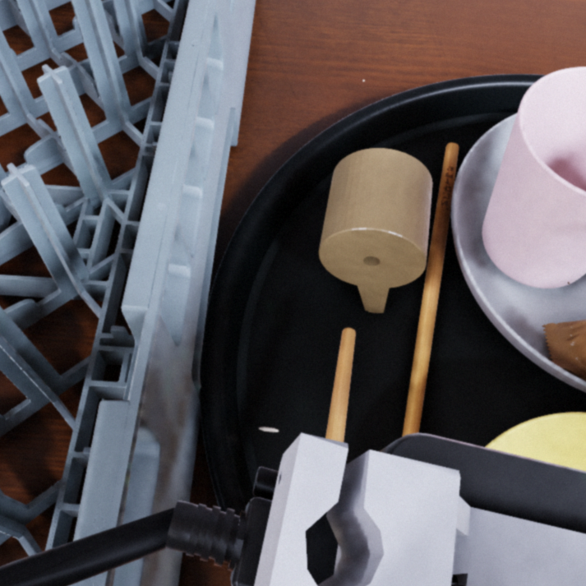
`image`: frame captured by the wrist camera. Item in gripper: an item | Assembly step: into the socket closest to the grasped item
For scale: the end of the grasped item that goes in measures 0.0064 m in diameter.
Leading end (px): x=349, y=330
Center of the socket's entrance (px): x=371, y=261
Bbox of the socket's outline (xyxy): [363, 256, 380, 265]
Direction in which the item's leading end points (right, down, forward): [0.15, -0.79, 0.60]
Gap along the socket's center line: 33.0 mm
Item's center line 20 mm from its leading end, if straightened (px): x=342, y=375
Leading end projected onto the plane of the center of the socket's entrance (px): x=359, y=262
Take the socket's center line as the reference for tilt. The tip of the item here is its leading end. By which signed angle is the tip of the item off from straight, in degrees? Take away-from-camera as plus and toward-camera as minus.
+7°
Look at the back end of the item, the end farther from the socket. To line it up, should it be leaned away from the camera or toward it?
Away
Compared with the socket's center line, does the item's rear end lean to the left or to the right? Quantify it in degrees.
1° right
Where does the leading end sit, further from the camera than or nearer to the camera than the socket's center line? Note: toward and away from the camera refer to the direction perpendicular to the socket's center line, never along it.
Further
